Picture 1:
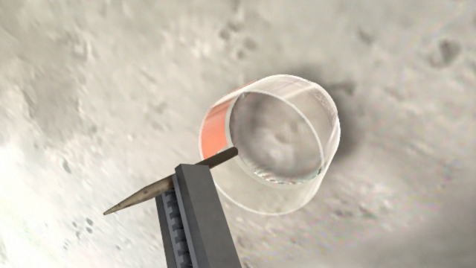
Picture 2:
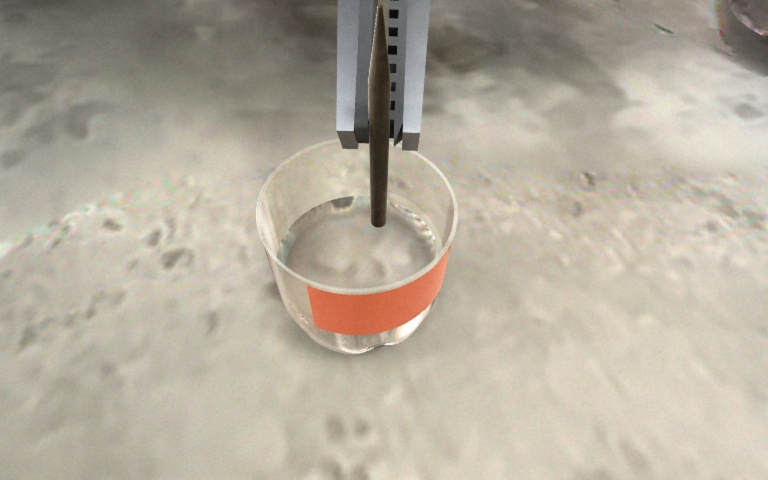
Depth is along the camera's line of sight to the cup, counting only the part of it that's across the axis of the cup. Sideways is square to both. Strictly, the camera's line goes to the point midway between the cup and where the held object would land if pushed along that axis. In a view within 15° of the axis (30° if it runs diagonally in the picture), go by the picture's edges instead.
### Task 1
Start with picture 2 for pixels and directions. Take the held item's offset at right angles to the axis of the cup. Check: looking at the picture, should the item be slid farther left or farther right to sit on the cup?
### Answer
Farther left

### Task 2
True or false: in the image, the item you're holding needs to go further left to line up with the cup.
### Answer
True

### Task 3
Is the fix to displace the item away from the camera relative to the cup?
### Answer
Yes

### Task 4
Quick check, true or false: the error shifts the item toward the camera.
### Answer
True

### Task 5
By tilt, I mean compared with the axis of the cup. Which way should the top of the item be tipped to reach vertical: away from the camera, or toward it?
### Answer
away
